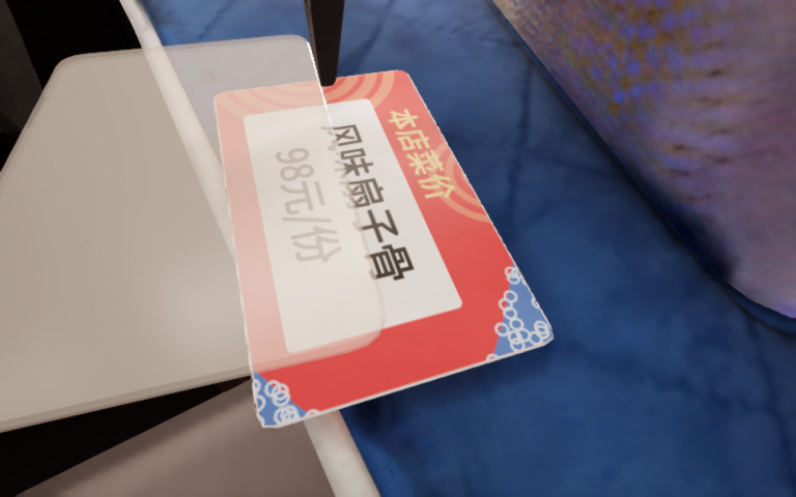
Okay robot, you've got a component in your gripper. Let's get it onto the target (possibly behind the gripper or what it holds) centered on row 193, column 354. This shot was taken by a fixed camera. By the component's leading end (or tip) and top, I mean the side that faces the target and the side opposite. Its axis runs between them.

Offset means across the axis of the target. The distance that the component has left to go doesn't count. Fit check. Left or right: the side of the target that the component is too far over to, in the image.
Left
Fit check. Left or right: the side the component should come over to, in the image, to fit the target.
Right
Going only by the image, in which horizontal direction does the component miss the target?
Leftward
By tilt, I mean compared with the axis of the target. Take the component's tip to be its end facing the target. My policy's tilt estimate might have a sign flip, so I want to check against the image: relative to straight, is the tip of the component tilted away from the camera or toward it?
The tip is tilted toward the camera.
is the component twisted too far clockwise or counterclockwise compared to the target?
clockwise
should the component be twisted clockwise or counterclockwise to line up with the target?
counterclockwise
